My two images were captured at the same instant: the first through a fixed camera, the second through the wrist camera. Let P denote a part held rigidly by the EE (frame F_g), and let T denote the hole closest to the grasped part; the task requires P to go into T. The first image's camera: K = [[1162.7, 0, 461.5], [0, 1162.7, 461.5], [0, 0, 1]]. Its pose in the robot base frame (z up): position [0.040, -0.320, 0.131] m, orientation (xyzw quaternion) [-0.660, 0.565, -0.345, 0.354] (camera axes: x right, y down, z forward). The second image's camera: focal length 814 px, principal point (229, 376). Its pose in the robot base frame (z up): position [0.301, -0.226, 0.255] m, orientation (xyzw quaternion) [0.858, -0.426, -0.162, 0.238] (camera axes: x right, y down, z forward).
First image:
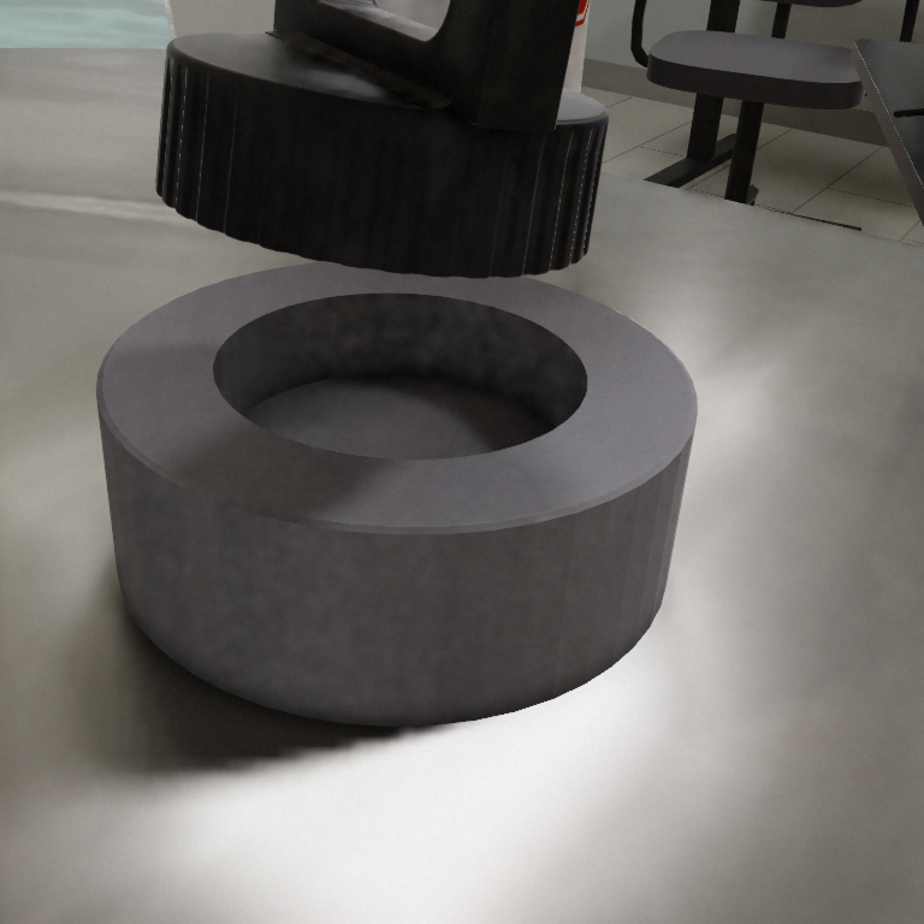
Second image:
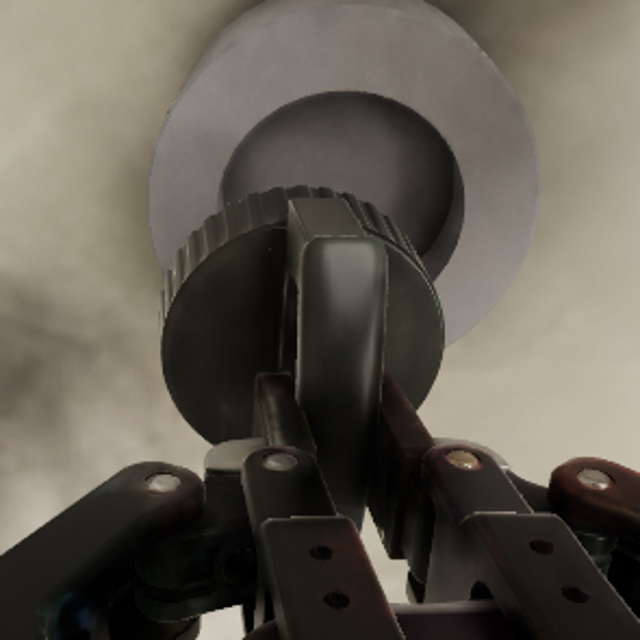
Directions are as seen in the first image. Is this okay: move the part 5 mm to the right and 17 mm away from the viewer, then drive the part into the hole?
Not yet. Tilt the part's back end 6° to the left and 6° toward the viewer, pivoting on its leading end. Then make that move, and push it straight in.
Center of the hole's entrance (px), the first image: (402, 365)
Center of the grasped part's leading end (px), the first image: (376, 213)
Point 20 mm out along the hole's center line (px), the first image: (405, 266)
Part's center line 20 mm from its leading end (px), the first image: (392, 86)
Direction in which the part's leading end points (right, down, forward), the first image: [-0.15, 0.90, 0.42]
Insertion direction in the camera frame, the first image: [-0.06, 0.86, 0.51]
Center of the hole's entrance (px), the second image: (338, 217)
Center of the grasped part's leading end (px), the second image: (292, 315)
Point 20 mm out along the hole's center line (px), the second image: (341, 246)
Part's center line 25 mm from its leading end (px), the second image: (306, 363)
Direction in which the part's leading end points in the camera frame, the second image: [-0.06, -0.51, 0.86]
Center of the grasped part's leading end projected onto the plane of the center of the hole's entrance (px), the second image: (293, 257)
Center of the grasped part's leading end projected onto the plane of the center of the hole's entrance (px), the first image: (372, 406)
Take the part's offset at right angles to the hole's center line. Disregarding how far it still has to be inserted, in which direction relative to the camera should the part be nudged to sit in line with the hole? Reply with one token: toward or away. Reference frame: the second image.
toward
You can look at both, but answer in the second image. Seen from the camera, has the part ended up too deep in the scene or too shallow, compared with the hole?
Too deep
